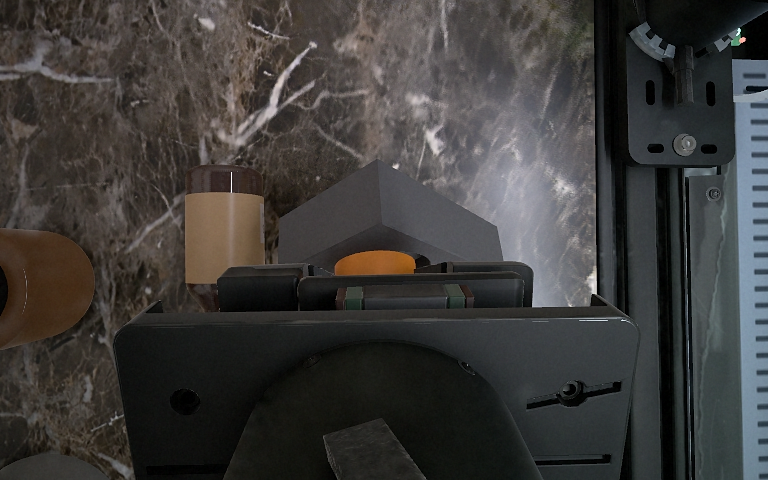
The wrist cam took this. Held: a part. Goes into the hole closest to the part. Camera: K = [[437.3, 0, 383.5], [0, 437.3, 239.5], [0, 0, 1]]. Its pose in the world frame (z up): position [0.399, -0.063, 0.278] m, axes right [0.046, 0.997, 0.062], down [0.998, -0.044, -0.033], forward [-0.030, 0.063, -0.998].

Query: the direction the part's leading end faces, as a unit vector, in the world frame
[-0.93, -0.01, -0.38]

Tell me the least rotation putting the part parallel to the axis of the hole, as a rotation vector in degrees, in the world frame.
[0, -1, 0]

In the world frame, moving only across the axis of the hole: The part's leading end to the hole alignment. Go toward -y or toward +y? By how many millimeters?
+y, 7.1 mm

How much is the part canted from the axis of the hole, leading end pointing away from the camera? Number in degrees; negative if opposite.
-1

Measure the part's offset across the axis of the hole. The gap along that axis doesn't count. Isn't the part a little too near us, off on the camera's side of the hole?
Yes

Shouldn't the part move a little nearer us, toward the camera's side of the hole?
No

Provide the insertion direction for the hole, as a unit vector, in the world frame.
[-0.92, 0.00, -0.39]
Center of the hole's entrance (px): (389, 267)
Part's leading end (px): (375, 266)
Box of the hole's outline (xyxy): [348, 251, 430, 281]
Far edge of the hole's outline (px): (389, 281)
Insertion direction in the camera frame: [-0.07, -0.91, 0.42]
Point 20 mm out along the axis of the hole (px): (392, 311)
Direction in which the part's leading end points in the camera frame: [-0.07, -0.91, 0.40]
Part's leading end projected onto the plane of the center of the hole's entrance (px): (374, 254)
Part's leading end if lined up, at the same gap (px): (390, 278)
